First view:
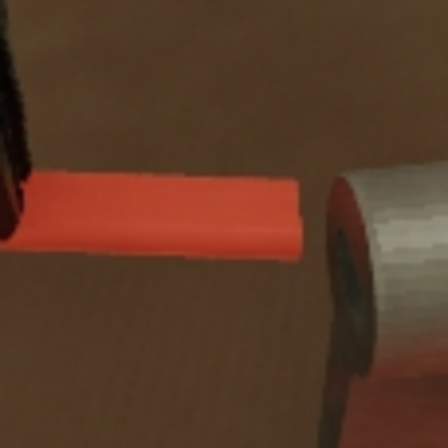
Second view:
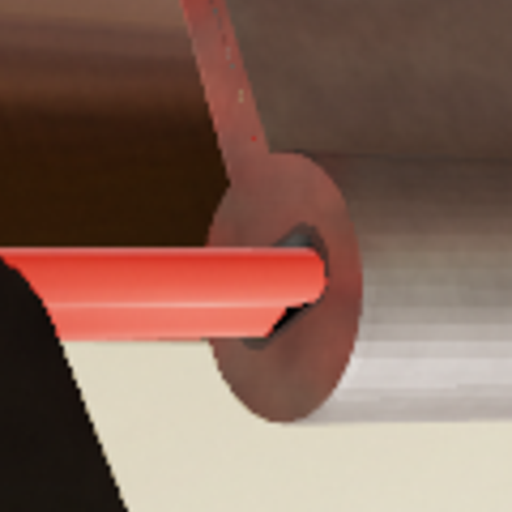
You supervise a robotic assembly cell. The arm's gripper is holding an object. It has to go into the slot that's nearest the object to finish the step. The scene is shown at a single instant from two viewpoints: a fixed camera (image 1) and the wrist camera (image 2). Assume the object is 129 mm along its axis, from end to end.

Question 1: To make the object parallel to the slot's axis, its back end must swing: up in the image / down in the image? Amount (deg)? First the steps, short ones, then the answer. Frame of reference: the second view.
Leading end at x=282, y=292
10 mm back along its center line: x=133, y=294
If it were straight, that would be at x=115, y=292
The difference has a component of 2.3 px down in the image
At about 20.69 px/mm, that's 2.3 / 20.69 = 0.1 mm
Its back end leans asin(0.1 / 10) = 1° that way, so its leading end points up in the image
So: up, 1°
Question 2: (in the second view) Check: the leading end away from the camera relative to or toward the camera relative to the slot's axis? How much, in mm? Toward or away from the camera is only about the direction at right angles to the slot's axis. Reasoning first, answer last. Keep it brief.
The second view: leading end at x=282, y=292, slot at x=279, y=287
The first view: leading end at x=297, y=219, slot at x=349, y=276
Let g be the gap along the axis, d the offset away from the second view's camera, and s the offset downward in the second view
s ≈ 0.3 mm
In the second view it looks -0.1 mm out along the axis: 0.81 g + 0.59 d = -0.1
In the first view it looks -4.3 mm across the axis (down is positive): 0.98 d - 0.19 s = -4.3
Solving: g = 3.0 mm, d = -4.3 mm
So: toward, 4.3 mm
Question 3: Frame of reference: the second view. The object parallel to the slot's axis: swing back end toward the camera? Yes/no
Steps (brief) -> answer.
If it were straight, the object would be seen about 54° from end-on
It's seen about 46° from end-on
Its back end leans 54 - 46 = 8° toward the camera, so its leading end points away from the camera
So: no
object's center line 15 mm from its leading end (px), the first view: x=82, y=211
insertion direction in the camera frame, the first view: [0.99, -0.10, -0.07]
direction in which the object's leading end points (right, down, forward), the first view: [0.99, 0.04, -0.10]
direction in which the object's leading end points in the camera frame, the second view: [0.74, 0.02, 0.67]
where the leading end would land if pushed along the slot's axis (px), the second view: x=329, y=293
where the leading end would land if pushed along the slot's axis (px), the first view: x=340, y=215
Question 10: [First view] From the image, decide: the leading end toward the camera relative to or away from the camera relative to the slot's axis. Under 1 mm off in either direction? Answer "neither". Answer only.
neither
